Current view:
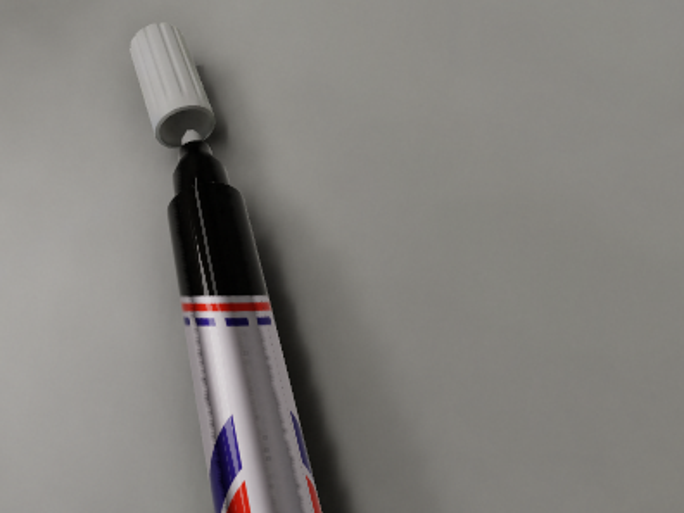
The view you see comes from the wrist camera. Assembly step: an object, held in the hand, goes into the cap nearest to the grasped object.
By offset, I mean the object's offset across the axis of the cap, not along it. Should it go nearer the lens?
No
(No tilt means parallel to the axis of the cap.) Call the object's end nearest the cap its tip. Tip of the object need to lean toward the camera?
Yes
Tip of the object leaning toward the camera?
No
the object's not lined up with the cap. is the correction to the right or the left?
to the left
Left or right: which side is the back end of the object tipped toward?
Left
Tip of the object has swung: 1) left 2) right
2
